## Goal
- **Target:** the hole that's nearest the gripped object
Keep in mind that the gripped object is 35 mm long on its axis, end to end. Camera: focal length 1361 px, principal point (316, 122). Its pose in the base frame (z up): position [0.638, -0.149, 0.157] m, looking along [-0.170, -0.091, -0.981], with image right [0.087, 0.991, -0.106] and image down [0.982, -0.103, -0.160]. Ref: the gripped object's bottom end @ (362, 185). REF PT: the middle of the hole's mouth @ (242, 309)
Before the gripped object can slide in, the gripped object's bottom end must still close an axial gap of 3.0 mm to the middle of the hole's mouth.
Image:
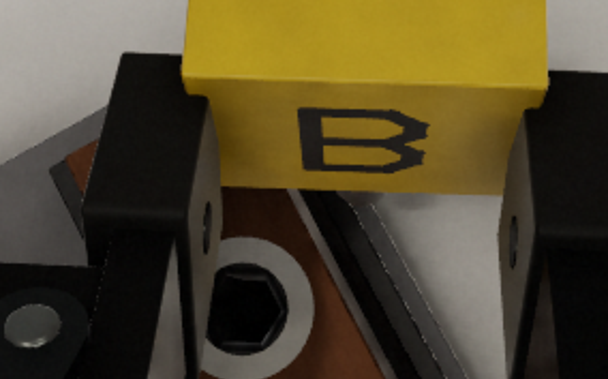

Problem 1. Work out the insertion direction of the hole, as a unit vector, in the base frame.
[0.00, 0.00, -1.00]

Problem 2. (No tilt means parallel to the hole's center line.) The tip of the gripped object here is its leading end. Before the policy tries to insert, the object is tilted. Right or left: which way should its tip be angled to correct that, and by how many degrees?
Right, 5 degrees

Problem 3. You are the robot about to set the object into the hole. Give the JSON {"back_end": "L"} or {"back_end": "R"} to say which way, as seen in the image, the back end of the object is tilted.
{"back_end": "R"}

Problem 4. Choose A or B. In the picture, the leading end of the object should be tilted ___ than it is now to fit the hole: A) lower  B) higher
B

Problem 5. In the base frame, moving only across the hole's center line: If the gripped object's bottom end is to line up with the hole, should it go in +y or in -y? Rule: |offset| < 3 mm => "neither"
-y

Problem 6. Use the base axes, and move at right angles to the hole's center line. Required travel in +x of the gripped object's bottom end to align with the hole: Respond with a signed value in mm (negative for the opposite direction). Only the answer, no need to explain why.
11

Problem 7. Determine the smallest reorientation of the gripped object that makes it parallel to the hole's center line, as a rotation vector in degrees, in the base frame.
[6, 12, 0]

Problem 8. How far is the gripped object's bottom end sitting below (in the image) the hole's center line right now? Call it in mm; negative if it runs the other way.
-12

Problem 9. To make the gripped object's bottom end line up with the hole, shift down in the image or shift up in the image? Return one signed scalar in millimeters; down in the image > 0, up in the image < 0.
12

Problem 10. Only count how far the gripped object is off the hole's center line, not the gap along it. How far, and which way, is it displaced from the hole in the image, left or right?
12 mm right

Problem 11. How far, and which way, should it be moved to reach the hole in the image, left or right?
12 mm left
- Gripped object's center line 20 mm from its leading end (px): (363, 104)
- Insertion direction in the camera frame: [0.11, 0.16, 0.98]
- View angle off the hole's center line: 9°
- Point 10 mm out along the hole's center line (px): (224, 306)
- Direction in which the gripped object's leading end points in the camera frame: [0.02, 0.37, 0.93]
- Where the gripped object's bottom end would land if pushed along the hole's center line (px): (364, 188)
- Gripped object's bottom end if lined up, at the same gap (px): (237, 308)
